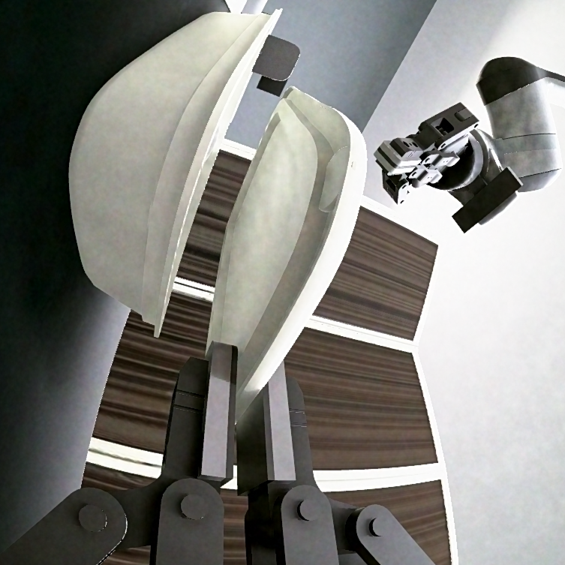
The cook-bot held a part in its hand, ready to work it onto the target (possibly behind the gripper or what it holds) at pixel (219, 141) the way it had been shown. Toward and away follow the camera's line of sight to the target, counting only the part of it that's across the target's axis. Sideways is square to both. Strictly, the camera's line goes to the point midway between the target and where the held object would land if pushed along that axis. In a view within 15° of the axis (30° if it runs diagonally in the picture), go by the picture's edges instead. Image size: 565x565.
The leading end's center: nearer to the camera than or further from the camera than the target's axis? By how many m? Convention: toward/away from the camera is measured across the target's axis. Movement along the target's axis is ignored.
Can't tell exactly from this view: somewhere between 0.030 m nearer and 0.004 m nearer. A closer look or another angle would help.
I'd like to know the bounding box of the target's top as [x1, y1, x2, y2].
[155, 4, 283, 355]
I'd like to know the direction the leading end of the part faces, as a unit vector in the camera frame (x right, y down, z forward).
[-0.92, -0.27, -0.29]
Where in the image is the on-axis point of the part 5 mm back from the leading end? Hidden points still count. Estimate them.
[257, 210]
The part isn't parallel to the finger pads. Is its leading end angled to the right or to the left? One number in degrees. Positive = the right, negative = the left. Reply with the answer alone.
-89
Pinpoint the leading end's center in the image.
[248, 206]
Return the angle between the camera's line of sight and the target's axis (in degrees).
89 degrees
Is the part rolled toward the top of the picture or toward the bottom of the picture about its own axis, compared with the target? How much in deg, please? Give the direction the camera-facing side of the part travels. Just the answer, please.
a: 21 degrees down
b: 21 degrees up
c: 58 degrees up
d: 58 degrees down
b
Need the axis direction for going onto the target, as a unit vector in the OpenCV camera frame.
[-0.91, -0.27, -0.30]
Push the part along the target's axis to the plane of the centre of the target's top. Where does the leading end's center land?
[201, 191]
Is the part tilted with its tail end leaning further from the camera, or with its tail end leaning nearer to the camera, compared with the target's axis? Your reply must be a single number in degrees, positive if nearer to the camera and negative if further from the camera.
1
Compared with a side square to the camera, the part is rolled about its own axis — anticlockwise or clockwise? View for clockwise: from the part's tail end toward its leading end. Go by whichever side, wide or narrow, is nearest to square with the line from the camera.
anticlockwise
